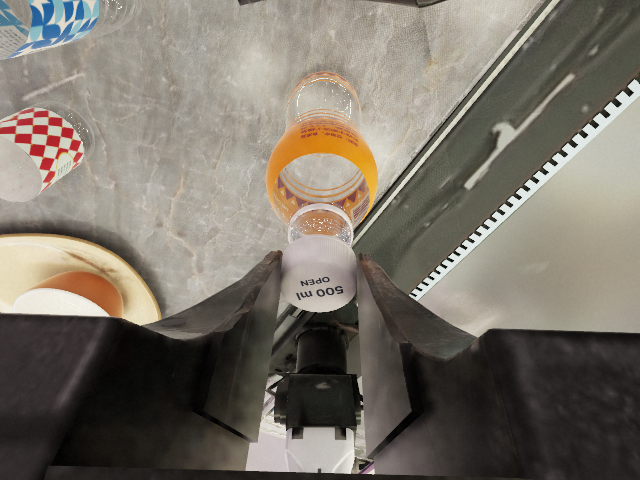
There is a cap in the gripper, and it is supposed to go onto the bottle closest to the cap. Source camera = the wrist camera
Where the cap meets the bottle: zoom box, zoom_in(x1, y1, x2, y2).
zoom_in(250, 180, 380, 310)
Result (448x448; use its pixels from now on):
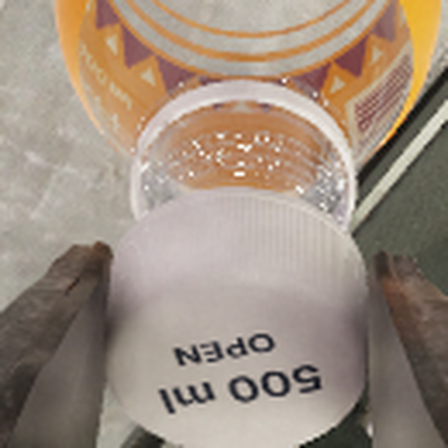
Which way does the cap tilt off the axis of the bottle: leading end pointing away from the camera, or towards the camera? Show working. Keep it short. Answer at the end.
If it were straight, the cap would be seen about 39° from end-on
It's seen about 43° from end-on
Its tail end leans 43 - 39 = 4° away from the camera, so its leading end points towards the camera
So: Towards
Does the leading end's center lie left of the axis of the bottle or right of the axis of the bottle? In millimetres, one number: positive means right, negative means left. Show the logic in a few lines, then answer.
Leading end at (238, 286), bottle at (238, 253)
Gap along the axis ≈ 6.6 mm
Pushed straight on, it lands at (239, 252)
Its miss has a component of 0.8 px right
Scale that way ≈ 8.2 px/mm
Offset = 0.8 / 8.2 = 0.1 mm
So: 0.1
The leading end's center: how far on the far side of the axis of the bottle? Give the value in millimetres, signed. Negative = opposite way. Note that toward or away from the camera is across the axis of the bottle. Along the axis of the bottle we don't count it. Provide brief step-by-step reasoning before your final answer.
Leading end at (238, 286), bottle at (238, 253)
Gap along the axis ≈ 6.6 mm
Pushed straight on, it lands at (239, 252)
Its miss has a component of 1.4 px towards the camera
Scale that way ≈ 6.51 px/mm
Offset = 1.4 / 6.51 = 0.2 mm
So: -0.2
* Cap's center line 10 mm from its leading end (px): (236, 348)
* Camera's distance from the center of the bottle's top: 15.3 cm
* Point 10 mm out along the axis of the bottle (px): (236, 306)
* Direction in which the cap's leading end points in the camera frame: [0.02, -0.64, 0.77]
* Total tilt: 4°
